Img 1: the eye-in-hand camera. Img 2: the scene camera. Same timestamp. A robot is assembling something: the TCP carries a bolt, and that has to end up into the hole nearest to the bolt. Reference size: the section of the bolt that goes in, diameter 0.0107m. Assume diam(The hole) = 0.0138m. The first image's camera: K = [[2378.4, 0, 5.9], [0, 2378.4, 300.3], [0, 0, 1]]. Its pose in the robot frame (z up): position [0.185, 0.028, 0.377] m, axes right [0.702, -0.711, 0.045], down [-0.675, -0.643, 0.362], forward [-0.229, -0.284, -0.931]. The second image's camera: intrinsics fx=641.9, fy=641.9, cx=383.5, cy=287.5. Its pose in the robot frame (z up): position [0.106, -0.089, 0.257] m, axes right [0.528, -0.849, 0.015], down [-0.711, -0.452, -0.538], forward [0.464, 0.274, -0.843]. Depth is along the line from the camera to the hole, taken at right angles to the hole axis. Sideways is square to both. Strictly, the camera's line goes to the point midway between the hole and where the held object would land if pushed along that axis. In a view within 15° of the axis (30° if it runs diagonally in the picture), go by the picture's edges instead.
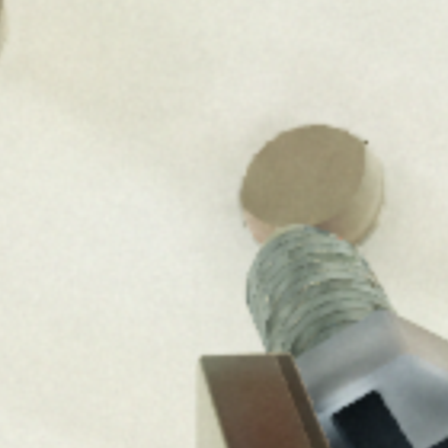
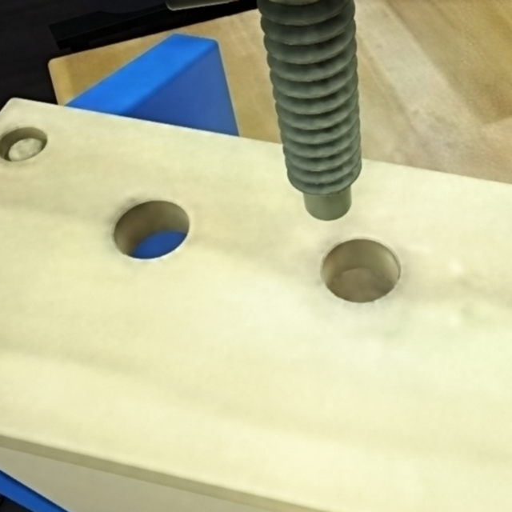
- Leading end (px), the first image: (295, 261)
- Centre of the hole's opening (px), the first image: (313, 195)
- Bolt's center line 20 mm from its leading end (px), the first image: (332, 336)
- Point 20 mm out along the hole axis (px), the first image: (350, 267)
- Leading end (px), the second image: (328, 204)
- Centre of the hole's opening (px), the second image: (360, 268)
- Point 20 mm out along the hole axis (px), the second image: (358, 196)
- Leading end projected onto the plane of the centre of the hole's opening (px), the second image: (334, 272)
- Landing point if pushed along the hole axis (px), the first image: (264, 193)
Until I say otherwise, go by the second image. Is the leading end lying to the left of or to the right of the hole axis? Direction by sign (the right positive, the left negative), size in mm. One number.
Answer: -4.7
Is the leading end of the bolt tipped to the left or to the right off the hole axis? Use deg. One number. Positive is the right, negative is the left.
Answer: 1
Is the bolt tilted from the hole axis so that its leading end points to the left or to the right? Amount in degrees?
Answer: Right, 1 degree
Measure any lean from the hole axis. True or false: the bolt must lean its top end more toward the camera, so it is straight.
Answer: True
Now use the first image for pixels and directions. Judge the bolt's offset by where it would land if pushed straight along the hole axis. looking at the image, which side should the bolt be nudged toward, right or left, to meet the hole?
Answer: right
